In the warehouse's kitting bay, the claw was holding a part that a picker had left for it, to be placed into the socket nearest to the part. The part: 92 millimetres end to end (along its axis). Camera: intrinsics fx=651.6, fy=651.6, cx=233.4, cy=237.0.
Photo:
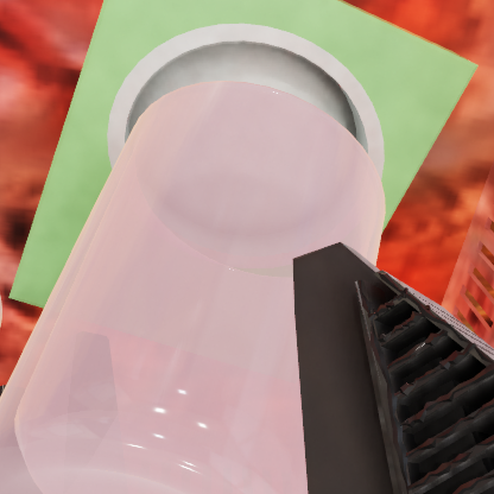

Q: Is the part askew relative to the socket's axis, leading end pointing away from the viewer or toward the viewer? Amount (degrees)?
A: toward, 10 degrees
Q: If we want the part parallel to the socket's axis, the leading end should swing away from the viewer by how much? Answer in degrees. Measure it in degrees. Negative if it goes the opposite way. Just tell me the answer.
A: 10
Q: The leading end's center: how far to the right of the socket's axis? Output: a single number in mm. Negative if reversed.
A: -0.7
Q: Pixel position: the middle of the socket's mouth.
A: (248, 157)
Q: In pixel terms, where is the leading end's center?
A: (254, 189)
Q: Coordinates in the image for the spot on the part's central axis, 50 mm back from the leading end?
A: (203, 343)
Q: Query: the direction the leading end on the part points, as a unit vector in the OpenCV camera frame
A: [0.22, -0.64, 0.74]
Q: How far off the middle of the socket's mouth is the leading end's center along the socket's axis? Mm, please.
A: 23.1 mm
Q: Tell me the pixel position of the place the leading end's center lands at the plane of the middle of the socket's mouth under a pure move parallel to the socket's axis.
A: (246, 157)
